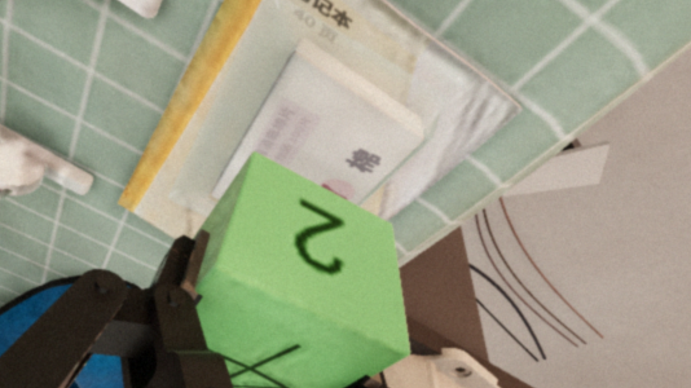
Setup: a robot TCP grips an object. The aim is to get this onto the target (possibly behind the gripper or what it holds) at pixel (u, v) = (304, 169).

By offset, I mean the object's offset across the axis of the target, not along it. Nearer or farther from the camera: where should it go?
nearer
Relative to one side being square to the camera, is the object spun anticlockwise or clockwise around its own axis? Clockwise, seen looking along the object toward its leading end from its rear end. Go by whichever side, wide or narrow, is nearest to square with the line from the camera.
Clockwise
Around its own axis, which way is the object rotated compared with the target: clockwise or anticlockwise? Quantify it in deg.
Clockwise, 3°
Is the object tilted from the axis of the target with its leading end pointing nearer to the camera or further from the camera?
Further
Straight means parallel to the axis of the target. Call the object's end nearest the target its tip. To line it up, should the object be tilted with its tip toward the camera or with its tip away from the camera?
Tilt it 5° with its tip toward the camera.
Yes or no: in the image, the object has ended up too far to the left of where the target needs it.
Yes
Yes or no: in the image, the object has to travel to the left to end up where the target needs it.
No
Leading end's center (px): (281, 238)
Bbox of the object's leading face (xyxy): [184, 142, 393, 307]
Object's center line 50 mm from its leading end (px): (265, 329)
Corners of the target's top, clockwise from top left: (291, 39), (440, 132), (313, 255), (201, 198)
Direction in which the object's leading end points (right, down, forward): [0.13, -0.63, 0.77]
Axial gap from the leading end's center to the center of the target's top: 46.3 mm
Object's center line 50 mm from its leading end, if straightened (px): (258, 334)
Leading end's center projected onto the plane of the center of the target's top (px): (295, 176)
